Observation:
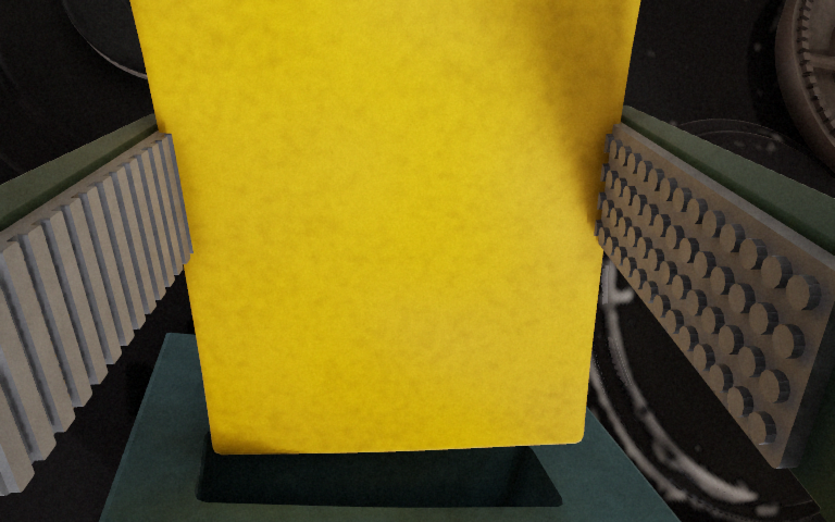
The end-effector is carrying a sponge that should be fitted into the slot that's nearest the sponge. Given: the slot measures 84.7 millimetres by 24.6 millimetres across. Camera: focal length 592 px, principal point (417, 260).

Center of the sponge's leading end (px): (399, 423)
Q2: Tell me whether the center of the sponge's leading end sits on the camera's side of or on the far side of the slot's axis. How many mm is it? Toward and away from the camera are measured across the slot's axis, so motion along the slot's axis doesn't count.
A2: 0 mm
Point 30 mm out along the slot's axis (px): (414, 358)
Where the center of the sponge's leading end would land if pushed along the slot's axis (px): (388, 469)
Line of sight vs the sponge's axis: 49°
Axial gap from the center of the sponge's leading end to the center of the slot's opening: 13 mm
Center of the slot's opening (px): (387, 469)
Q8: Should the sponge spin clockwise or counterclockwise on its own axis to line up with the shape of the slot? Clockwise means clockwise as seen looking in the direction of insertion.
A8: Counterclockwise
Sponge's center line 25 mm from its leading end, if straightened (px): (423, 326)
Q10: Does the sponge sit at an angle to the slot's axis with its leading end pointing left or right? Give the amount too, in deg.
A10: 12° right
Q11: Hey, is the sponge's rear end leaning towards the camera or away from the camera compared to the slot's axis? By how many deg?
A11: 8° towards
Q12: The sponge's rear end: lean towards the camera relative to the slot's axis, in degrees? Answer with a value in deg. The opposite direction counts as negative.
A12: 8
